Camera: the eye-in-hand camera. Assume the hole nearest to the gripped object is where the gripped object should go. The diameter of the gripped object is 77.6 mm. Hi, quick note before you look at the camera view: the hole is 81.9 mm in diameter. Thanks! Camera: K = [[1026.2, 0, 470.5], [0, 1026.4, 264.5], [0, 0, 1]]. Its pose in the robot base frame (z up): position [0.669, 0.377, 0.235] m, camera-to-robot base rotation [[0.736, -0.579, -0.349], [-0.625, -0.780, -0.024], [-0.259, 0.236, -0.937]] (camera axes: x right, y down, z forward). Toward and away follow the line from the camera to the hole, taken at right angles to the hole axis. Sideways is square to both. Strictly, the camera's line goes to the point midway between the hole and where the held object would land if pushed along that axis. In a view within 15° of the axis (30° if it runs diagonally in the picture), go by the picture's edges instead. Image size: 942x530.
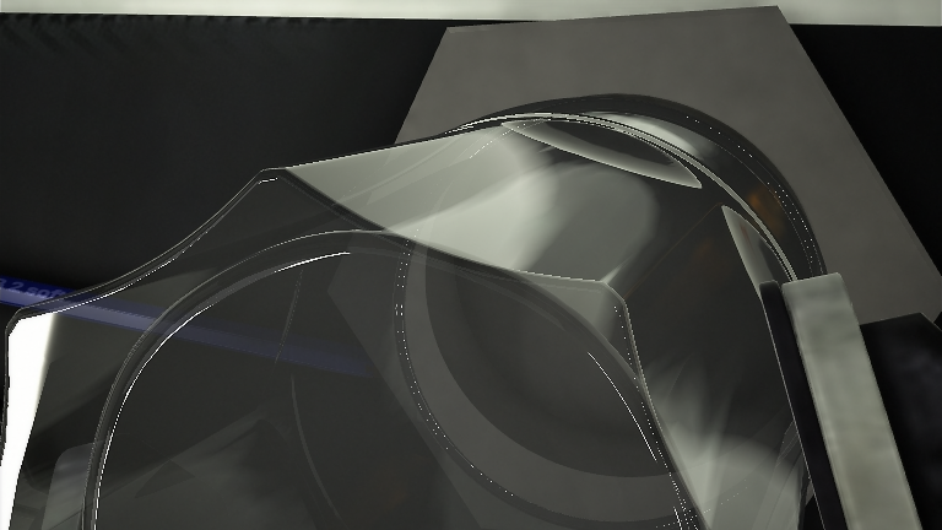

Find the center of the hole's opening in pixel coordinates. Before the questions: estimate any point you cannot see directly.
(614, 293)
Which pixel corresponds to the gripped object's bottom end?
(600, 320)
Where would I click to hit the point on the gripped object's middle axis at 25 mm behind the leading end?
(574, 348)
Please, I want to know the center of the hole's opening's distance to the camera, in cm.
21.4 cm
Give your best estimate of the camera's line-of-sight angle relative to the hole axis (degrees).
17°
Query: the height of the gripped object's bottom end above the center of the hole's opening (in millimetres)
31.4 mm
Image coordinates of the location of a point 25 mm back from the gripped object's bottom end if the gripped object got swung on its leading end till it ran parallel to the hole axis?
(577, 367)
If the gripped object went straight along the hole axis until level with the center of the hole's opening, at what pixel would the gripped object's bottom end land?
(622, 276)
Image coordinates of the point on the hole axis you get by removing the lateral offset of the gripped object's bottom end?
(591, 340)
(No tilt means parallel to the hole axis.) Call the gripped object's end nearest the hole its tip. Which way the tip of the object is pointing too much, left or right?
It points too much to the right.
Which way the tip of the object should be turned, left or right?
It should be turned to the left.
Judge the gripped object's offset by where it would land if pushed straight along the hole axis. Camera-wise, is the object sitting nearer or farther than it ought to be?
nearer
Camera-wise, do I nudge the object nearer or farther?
farther
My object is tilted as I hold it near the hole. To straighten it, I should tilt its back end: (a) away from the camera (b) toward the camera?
a
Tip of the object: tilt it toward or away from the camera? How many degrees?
Toward, 6°
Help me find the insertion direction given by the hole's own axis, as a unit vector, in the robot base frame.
[0.00, 0.00, -1.00]
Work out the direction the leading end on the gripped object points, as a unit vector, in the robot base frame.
[-0.06, -0.11, -0.99]
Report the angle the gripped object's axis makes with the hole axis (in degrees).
7°
